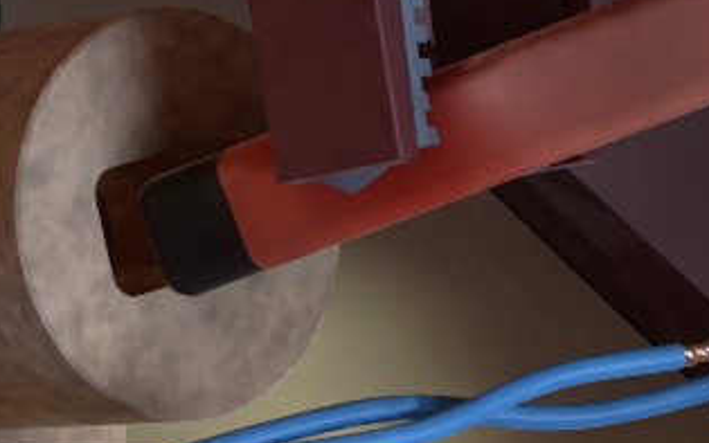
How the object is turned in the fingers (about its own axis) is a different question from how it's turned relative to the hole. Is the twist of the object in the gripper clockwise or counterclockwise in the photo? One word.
counterclockwise
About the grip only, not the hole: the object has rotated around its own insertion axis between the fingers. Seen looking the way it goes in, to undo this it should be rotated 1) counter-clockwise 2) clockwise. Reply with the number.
2
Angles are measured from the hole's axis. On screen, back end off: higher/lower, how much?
Higher, 12°
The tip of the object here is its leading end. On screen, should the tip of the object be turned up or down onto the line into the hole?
up
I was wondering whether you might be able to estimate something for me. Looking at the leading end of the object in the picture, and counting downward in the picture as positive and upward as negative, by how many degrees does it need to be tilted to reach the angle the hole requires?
-12°
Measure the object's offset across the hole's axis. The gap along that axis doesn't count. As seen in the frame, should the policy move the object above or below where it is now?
Above
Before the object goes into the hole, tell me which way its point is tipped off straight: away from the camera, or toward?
Toward
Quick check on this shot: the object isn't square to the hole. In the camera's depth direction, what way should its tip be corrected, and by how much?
Away from the camera, 10°
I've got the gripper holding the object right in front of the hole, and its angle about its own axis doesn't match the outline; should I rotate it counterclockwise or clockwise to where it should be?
Rotate it 2° clockwise.
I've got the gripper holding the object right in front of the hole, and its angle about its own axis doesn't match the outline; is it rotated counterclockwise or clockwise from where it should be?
It's rotated 2° counterclockwise from where it should be.
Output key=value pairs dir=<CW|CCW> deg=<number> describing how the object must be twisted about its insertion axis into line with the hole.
dir=CW deg=2
